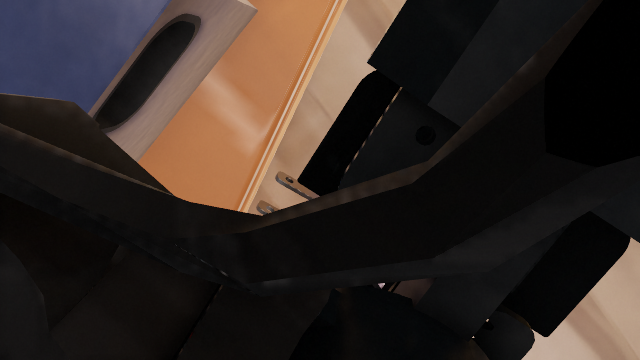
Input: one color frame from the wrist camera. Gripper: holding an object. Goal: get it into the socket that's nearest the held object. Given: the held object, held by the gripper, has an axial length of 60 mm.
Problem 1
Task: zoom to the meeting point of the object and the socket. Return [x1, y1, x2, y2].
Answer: [0, 0, 330, 330]
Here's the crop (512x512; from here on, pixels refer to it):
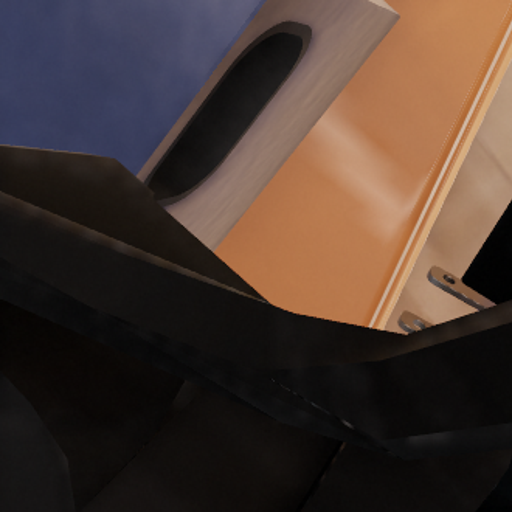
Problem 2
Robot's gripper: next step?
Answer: Tilt the object's back end 12° toward the bottom of the picture and 6° toward the viewer, pivoting on its leading end. Move the object 2.0 mm toward the top of the picture and 1.7 mm away from the viewer. Then guide it straight in.
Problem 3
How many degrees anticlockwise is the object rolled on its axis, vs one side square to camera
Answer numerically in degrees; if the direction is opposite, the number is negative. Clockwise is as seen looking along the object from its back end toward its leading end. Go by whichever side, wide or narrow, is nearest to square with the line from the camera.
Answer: 26
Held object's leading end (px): (413, 294)
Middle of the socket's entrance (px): (227, 118)
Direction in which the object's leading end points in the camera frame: [-0.85, -0.49, -0.20]
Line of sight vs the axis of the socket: 73°
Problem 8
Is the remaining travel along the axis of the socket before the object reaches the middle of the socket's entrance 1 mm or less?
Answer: No
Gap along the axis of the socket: 53.4 mm
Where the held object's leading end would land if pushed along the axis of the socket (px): (218, 124)
